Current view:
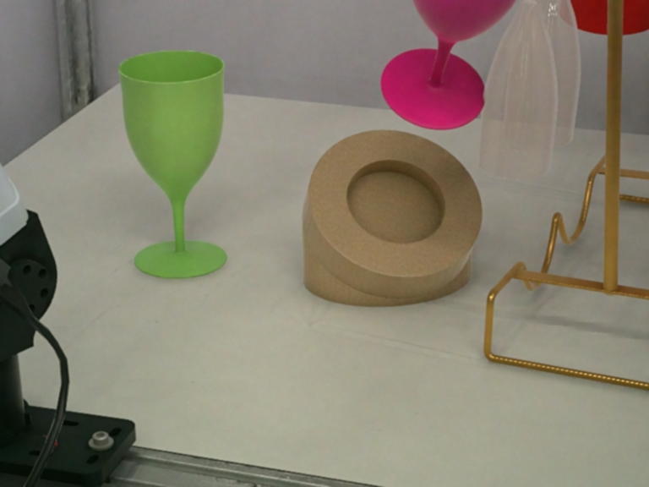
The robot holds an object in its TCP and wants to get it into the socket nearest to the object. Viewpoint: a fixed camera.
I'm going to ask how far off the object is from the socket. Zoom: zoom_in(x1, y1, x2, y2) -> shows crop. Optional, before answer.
zoom_in(200, 0, 560, 360)
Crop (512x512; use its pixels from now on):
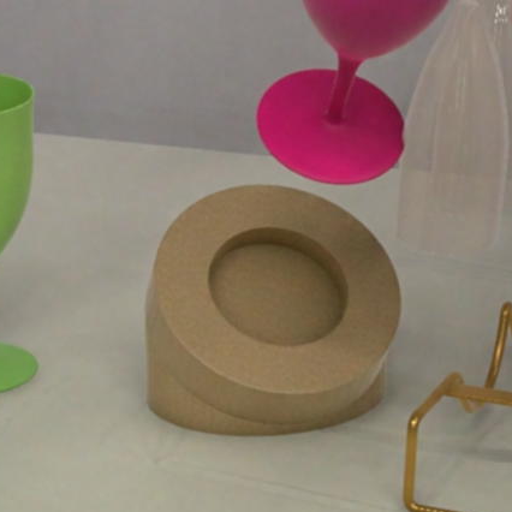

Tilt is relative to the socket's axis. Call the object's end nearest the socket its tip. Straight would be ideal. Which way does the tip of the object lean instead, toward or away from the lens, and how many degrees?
Toward the lens, 3°

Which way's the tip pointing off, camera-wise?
Toward the camera.

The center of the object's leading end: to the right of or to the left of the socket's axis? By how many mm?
2 mm left

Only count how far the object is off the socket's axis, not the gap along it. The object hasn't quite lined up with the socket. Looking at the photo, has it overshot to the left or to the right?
It has overshot to the left.

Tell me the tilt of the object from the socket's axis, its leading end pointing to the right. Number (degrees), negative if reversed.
3

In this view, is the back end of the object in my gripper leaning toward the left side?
Yes

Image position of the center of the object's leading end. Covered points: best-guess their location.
(331, 127)

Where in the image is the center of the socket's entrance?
(278, 285)

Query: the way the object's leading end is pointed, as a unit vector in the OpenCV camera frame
[-0.13, 0.59, 0.79]

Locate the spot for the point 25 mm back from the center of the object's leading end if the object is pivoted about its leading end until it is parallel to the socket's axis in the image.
(342, 96)

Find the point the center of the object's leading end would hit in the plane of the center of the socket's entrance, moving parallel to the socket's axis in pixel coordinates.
(274, 285)
